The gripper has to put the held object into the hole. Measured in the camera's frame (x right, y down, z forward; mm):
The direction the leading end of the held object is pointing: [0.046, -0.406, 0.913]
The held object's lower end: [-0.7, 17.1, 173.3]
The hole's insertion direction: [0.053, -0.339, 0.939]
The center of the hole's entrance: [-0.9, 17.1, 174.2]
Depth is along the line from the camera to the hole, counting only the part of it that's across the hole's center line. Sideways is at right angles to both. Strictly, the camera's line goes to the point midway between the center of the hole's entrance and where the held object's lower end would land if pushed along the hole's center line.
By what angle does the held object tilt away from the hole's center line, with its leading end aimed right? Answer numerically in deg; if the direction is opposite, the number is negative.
-1
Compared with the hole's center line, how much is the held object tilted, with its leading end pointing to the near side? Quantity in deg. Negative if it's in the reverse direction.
4
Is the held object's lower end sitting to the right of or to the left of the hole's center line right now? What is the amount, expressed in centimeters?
0.0 cm
